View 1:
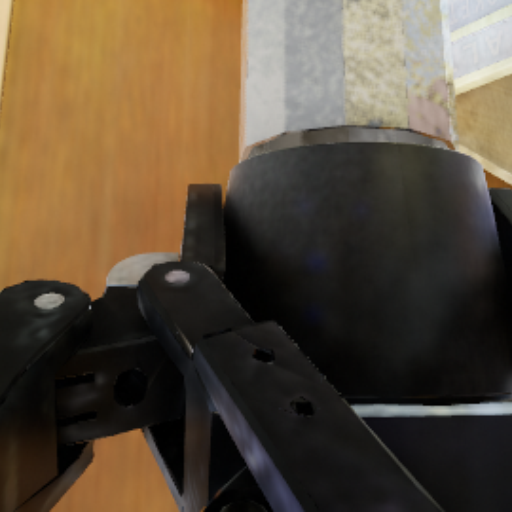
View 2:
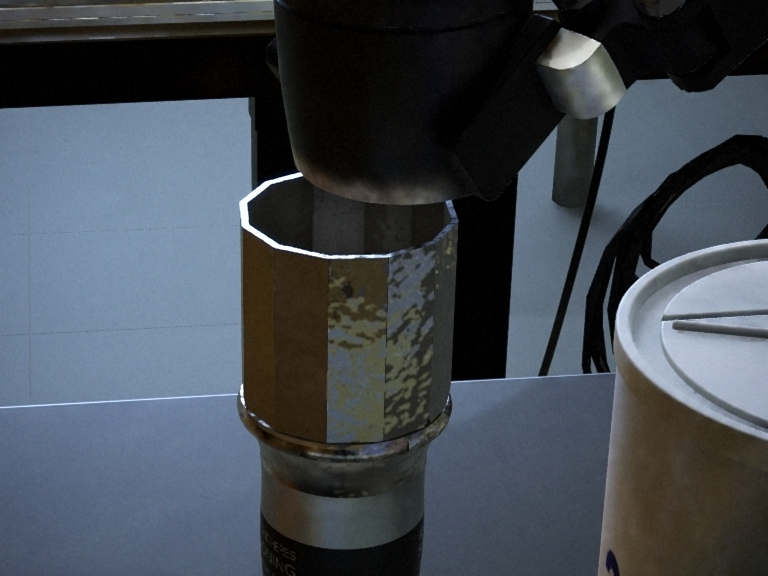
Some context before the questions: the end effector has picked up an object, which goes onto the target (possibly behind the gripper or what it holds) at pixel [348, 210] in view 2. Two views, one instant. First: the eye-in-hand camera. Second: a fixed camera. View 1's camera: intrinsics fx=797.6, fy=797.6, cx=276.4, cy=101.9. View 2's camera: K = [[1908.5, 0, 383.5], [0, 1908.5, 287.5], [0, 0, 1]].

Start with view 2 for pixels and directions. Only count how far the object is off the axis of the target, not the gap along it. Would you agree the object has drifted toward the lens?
No

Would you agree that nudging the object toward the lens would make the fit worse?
No

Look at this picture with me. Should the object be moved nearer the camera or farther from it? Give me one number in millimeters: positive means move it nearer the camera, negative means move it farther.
+13.6 mm

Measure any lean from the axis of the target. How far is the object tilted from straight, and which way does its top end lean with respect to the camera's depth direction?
2 degrees, top end toward the camera

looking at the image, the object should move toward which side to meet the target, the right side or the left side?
the left side

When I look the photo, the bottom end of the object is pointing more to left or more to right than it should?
right

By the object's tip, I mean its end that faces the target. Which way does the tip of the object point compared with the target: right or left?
Right

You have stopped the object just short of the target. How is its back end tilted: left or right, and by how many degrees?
Left, 2°
